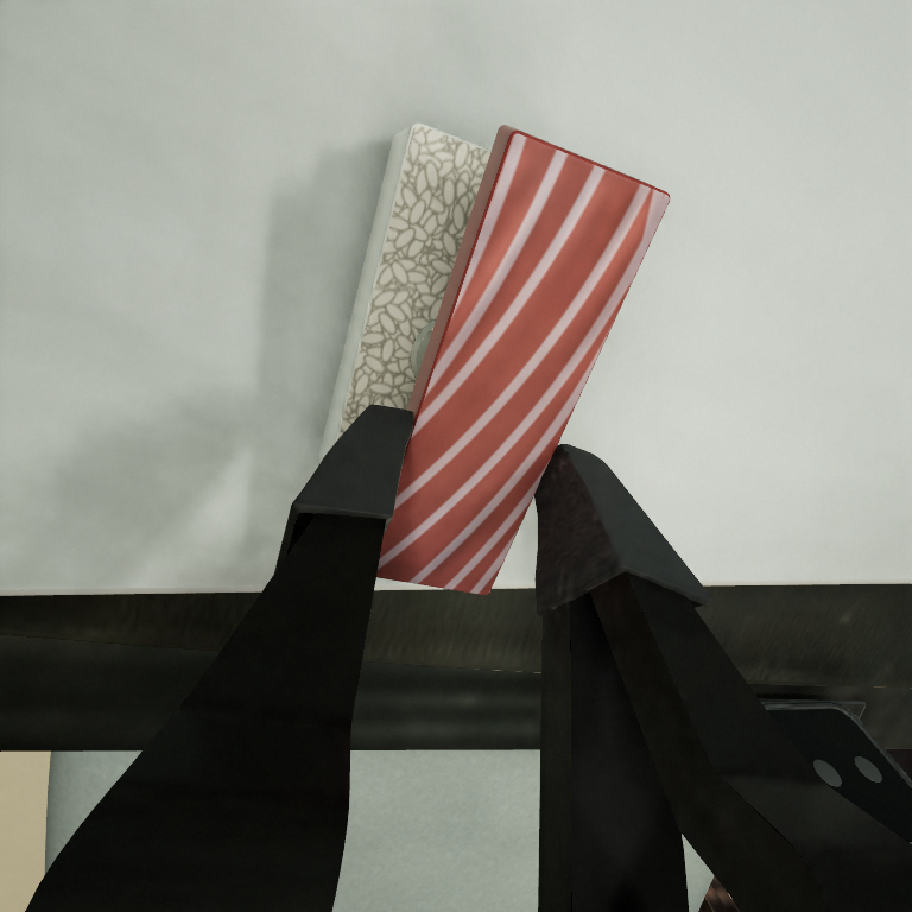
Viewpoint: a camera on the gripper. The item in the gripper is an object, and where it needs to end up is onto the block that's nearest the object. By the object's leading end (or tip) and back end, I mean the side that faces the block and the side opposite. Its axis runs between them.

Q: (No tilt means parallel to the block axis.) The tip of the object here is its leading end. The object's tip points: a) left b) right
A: b
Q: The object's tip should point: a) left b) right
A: a
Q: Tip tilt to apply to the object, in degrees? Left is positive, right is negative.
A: +6°
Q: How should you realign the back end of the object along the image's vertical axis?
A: Tilt it up
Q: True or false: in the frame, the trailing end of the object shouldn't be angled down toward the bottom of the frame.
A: True
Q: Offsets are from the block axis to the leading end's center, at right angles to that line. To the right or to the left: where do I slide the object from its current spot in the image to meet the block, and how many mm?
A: To the left, 4 mm
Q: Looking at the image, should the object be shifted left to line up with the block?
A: Yes
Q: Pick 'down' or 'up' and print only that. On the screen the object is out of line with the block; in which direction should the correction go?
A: up
